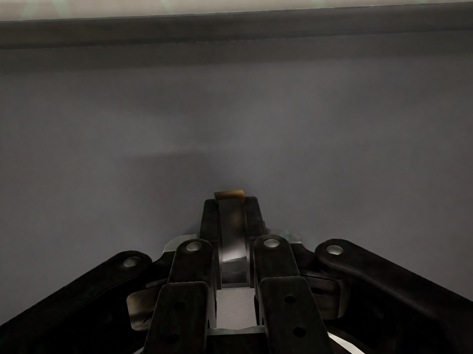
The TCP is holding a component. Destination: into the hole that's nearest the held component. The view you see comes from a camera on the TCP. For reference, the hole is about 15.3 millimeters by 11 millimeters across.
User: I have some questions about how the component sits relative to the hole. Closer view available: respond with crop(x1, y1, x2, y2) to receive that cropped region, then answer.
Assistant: crop(160, 150, 310, 300)
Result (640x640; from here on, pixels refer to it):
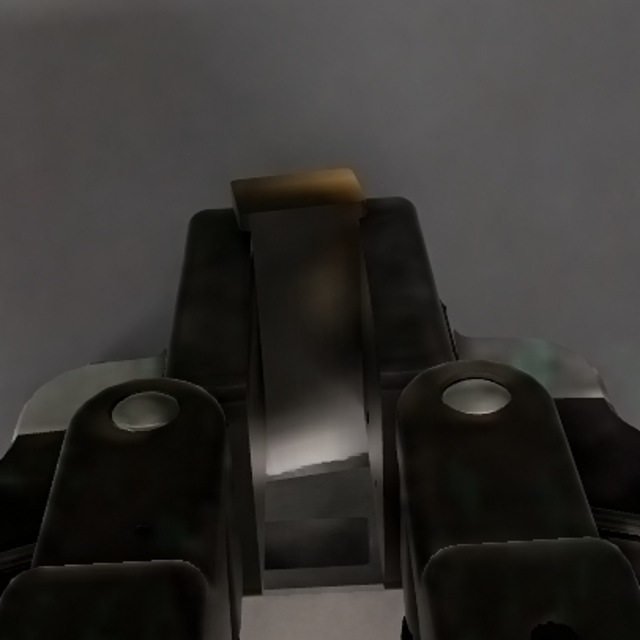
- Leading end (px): (310, 451)
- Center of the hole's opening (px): (300, 543)
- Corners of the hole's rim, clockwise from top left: (233, 523), (369, 516), (373, 564), (226, 572)
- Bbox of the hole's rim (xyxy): [226, 516, 373, 572]
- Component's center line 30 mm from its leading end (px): (298, 205)
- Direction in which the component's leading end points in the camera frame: [0.04, 0.94, 0.35]
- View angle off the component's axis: 56°
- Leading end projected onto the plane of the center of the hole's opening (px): (314, 516)

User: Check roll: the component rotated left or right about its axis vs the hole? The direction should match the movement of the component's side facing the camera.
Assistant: Right

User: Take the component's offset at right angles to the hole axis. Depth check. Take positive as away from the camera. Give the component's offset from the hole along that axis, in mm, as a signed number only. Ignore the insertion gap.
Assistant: +6.1

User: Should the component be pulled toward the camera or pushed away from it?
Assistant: pulled

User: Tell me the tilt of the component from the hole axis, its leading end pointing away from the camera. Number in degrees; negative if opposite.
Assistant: 11

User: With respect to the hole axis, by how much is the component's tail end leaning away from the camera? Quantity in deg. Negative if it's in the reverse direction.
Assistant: -11

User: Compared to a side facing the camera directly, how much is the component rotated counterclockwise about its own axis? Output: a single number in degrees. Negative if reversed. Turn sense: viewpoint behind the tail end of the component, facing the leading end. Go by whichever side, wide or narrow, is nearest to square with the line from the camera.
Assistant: 8

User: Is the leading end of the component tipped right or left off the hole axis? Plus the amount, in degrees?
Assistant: 0°
